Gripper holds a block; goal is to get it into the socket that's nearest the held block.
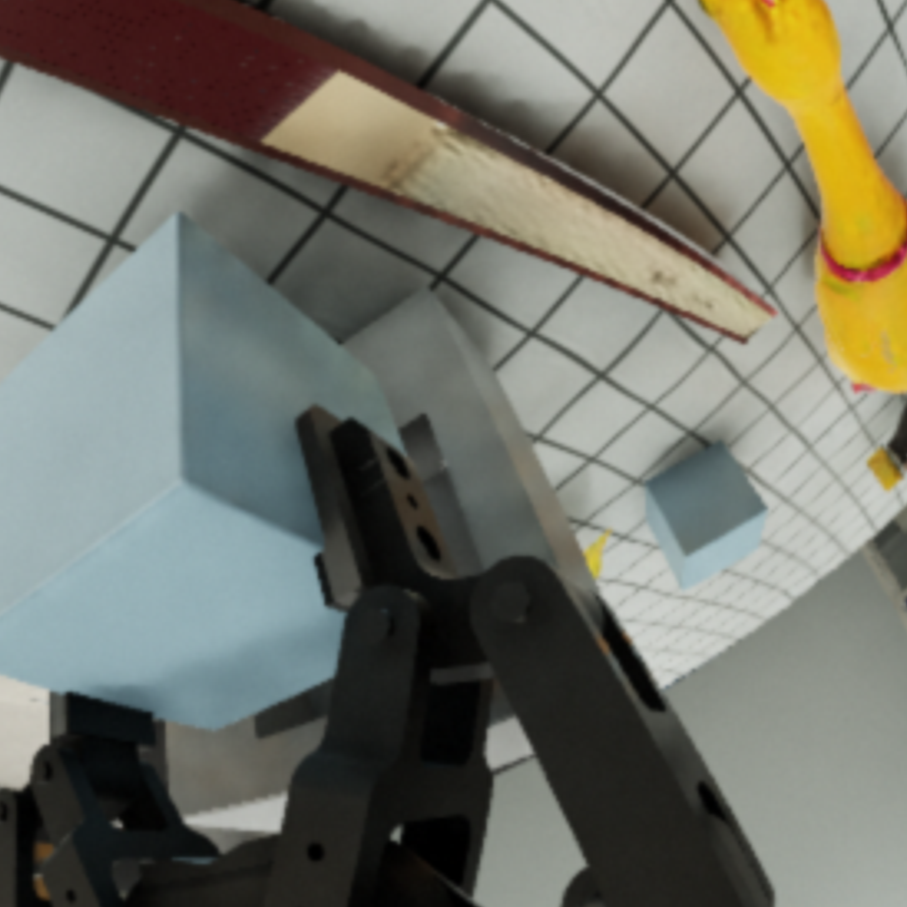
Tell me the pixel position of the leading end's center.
[300, 554]

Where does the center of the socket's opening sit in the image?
[346, 576]

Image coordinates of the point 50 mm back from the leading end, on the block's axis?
[138, 473]

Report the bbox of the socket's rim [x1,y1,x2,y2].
[232, 411, 508, 740]

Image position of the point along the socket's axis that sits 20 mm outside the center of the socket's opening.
[301, 551]

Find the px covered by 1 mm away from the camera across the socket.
2.9

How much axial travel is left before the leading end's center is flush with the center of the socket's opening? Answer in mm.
19.6 mm

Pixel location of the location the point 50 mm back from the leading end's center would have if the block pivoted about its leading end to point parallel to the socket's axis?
[149, 464]

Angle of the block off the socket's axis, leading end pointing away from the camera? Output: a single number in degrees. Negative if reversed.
-2

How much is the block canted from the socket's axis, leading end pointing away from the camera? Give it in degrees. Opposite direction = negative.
-2
